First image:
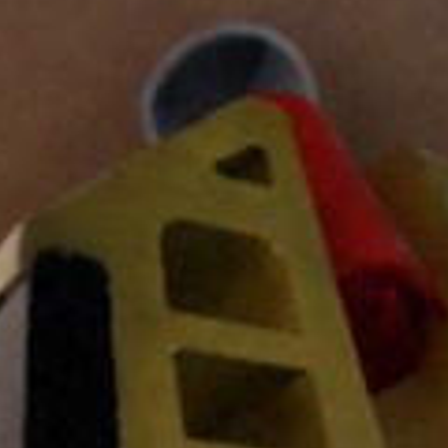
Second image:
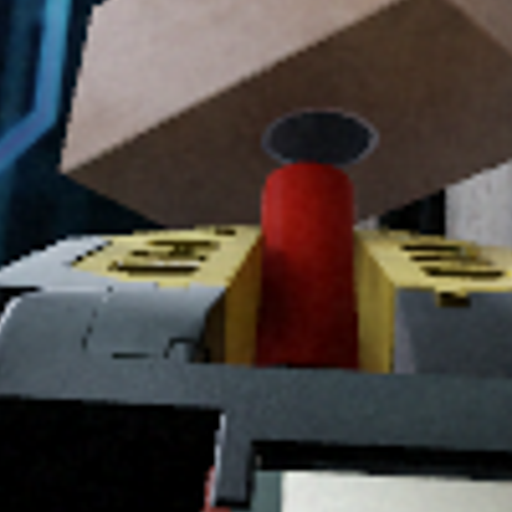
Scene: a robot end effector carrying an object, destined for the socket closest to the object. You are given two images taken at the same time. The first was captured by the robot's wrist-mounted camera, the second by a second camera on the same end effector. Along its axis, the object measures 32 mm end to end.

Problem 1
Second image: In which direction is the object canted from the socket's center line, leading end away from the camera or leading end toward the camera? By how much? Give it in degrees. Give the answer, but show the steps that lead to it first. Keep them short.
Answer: If it were straight, the object would be seen about 61° from end-on
It's seen about 56° from end-on
Its tail end leans 61 - 56 = 5° toward the camera, so its leading end points away from the camera
Answer: away, 5°
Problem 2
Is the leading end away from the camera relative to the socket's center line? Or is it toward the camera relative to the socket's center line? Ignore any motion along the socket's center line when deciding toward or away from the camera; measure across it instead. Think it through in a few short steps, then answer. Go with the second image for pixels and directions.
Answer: The second image: leading end at (309, 189), socket at (319, 140)
The first image: leading end at (265, 153), socket at (231, 106)
Let g be the gap along the axis, d the offset away from the second image's camera, and s the offset to the right in the second image
s ≈ -2.0 mm
In the second image it looks 8.0 mm out along the axis: 0.85 g + 0.52 d = 8.0
In the first image it looks 6.4 mm out along the axis: 0.44 g - 0.58 d - 0.69 s = 6.4
Solving: g = 10.0 mm, d = -1.0 mm
Answer: toward
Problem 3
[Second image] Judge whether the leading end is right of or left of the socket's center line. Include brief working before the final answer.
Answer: Leading end at (309, 189), socket at (319, 140)
Gap along the axis ≈ 10.1 mm
Pushed straight in, it lands at (308, 136)
Its miss has a component of 10.9 px left
Scale that way ≈ 5.57 px/mm
Offset = 10.9 / 5.57 = 2.0 mm
Answer: left
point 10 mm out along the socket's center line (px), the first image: (252, 140)
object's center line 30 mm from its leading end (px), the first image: (349, 321)
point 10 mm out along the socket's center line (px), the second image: (320, 192)
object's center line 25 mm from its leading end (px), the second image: (306, 337)
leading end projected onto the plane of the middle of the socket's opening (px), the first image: (242, 119)
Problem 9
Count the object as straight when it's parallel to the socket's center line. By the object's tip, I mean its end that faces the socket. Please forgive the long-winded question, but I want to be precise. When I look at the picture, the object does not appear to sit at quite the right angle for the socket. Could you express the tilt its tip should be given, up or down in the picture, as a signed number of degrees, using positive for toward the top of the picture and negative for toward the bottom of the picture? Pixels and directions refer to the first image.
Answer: -5°
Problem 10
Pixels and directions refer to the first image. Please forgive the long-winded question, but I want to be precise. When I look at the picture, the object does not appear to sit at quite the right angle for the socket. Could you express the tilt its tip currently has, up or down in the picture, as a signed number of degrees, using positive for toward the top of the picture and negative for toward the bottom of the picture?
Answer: +5°
